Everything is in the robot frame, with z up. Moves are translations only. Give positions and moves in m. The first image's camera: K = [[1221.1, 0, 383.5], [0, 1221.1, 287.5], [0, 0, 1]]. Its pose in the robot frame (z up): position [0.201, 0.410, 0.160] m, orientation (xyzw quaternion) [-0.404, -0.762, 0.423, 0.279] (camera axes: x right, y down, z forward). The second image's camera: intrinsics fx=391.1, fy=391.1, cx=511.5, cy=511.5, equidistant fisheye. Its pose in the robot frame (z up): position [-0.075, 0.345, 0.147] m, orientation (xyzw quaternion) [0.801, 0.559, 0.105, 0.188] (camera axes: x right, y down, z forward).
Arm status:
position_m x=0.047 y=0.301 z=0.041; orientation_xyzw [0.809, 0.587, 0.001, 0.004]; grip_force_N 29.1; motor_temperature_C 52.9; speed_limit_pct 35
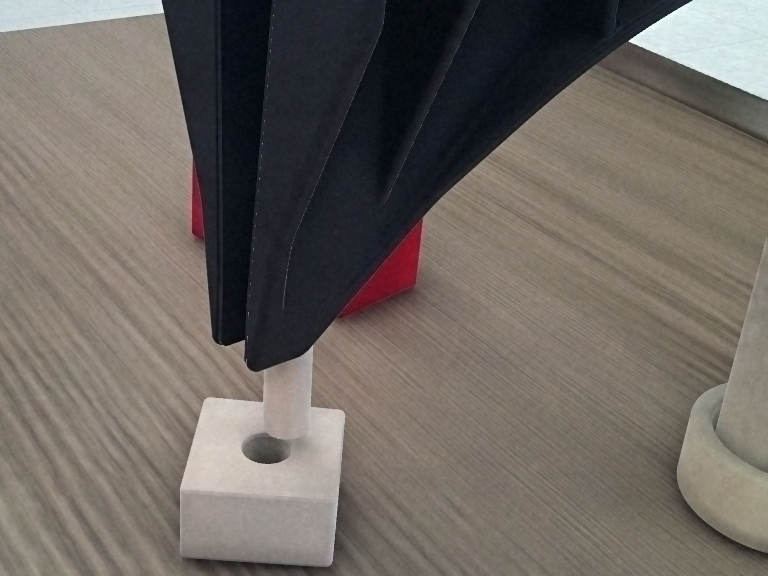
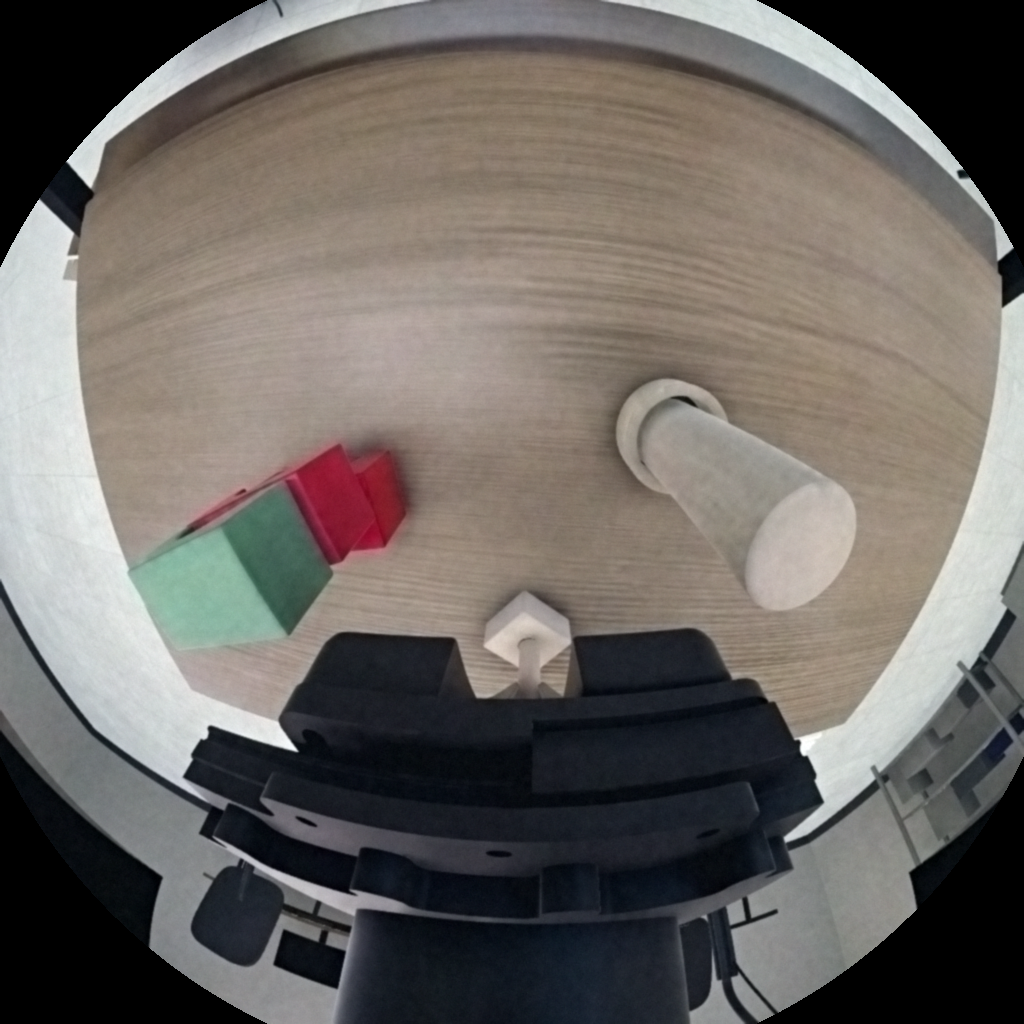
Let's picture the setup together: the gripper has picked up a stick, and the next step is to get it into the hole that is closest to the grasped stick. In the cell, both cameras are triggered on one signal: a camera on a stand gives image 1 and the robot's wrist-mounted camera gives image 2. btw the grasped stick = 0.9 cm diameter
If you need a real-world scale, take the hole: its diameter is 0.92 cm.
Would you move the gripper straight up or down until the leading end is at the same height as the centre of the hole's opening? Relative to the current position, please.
x=0.000 y=0.000 z=-0.004
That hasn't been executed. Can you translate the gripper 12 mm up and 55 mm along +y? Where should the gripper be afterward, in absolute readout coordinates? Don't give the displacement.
x=0.047 y=0.356 z=0.053
